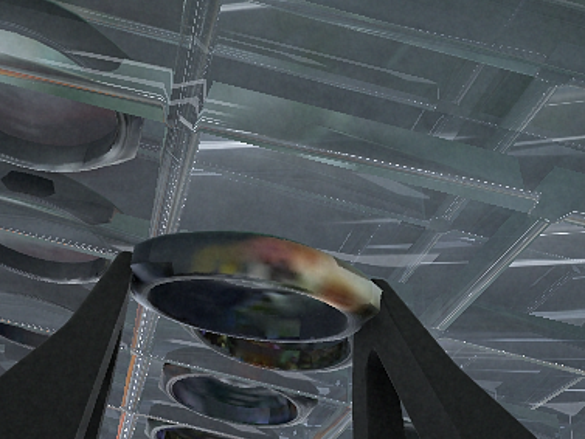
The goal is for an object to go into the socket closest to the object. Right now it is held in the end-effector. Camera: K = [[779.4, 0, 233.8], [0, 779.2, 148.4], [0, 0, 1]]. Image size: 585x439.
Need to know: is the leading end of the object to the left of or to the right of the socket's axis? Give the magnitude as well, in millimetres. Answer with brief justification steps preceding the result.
Leading end at [253, 261], socket at [324, 240]
Gap along the axis ≈ 6.9 mm
Pushed straight in, it lands at [259, 233]
Its miss has a component of 64.8 px left
Scale that way ≈ 4.65 px/mm
Offset = 64.8 / 4.65 = 13.9 mm
Answer: left, 13.9 mm
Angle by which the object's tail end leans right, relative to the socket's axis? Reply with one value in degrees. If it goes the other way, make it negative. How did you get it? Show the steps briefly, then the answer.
Leading end at [253, 261]
10 mm back along its center line: [247, 307]
If it were straight, that would be at [245, 303]
The difference has a component of 2.5 px right
At about 4.85 px/mm, that's 2.5 / 4.85 = 0.5 mm
Its tail end leans asin(0.5 / 10) = 3° that way, so its leading end points left
Answer: 3
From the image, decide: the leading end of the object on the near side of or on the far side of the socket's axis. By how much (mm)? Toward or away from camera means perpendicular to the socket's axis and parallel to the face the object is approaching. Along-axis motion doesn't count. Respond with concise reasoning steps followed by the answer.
Leading end at [253, 261], socket at [324, 240]
Gap along the axis ≈ 6.9 mm
Pushed straight in, it lands at [259, 233]
Its miss has a component of 5.0 px to the far side
Scale that way ≈ 2.37 px/mm
Offset = 5.0 / 2.37 = 2.1 mm
Answer: far side, 2.1 mm
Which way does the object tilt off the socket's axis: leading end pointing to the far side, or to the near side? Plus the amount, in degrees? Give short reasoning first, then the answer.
If it were straight, the object would be seen about 62° from end-on
It's seen about 72° from end-on
Its tail end leans 72 - 62 = 10° to the far side, so its leading end points to the near side
Answer: near side, 10°
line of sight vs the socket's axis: 59°
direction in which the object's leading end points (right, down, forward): [0.14, -0.89, 0.44]
